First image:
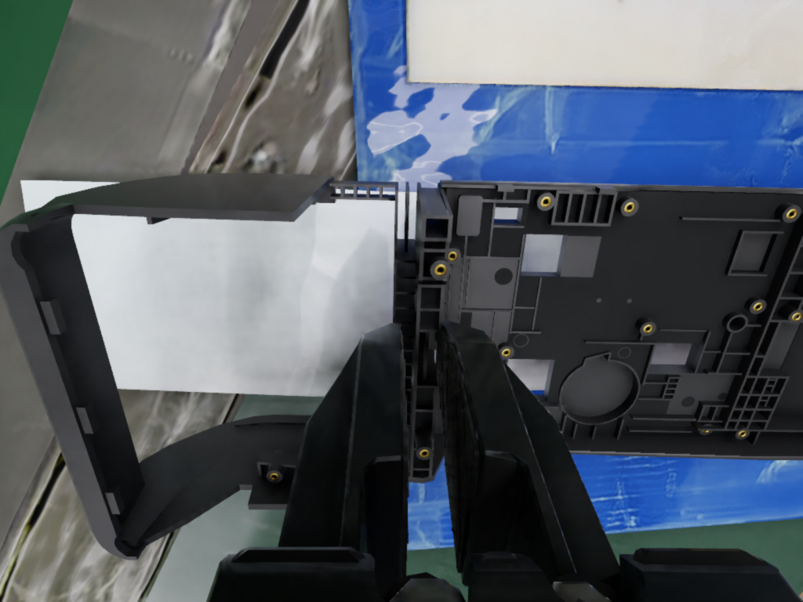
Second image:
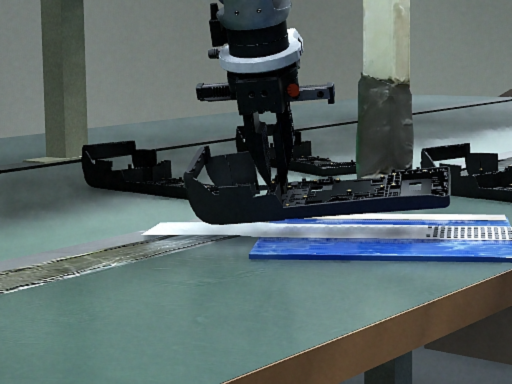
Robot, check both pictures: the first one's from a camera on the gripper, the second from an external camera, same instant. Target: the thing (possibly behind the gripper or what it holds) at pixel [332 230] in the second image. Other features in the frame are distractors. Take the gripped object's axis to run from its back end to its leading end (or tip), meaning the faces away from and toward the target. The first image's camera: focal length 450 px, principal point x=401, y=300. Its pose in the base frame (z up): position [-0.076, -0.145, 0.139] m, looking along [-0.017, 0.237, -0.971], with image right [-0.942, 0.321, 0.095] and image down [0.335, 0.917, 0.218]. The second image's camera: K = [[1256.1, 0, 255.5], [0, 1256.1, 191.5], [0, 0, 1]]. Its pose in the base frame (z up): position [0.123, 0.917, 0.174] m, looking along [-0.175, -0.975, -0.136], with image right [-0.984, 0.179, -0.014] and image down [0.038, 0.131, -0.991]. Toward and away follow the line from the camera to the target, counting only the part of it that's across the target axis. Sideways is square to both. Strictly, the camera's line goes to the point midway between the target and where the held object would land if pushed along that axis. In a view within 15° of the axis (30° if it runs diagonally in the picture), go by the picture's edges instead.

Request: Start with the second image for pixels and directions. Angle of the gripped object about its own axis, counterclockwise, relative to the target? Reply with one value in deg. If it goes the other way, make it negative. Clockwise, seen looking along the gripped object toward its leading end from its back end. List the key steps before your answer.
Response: Across its leading end, its midline runs from x=218, y=209 to x=449, y=192
Matched to the target, that would run from x=218, y=209 to x=449, y=192
So it's rolled about 0°
=> 0
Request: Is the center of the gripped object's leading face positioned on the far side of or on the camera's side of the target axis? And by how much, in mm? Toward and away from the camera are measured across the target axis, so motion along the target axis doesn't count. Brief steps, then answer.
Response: The second image: leading end at x=332, y=201, target at x=332, y=230
The first image: leading end at x=579, y=319, target at x=543, y=297
Let g be the gap along the axis, d the offset away from the second image's camera, and s the offset to the right in the second image
s ≈ -0.2 mm
In the second image it looks 24.5 mm out along the axis: 0.99 g + 0.17 d = 24.5
In the first image it looks 0.9 mm across the axis (down is positive): -0.84 d - 0.54 s = 0.9
Solving: g = 24.9 mm, d = -0.9 mm
=> 0.9 mm to the camera's side
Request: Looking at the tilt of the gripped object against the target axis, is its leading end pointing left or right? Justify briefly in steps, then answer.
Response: Leading end at x=332, y=201
30 mm back along its center line: x=328, y=167
If it were straight, that would be at x=331, y=165
The difference has a component of 3.9 px left
At about 1.21 px/mm, that's 3.9 / 1.21 = 3.2 mm
Its back end leans asin(3.2 / 30) = 6° that way, so its leading end points right
=> right
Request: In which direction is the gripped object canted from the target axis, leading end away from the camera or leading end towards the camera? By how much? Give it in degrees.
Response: 12 degrees away
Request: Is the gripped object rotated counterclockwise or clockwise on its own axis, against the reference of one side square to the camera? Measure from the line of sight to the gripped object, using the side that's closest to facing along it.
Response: clockwise
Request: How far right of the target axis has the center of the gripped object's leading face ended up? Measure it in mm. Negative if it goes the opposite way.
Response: -0.2
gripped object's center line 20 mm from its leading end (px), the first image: x=609, y=357
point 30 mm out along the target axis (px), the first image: x=588, y=320
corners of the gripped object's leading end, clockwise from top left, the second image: x=225, y=194, x=450, y=177, x=449, y=208, x=210, y=225
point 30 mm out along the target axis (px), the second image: x=332, y=195
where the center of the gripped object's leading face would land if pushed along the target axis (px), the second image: x=332, y=230
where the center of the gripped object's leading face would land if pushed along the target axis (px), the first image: x=543, y=299
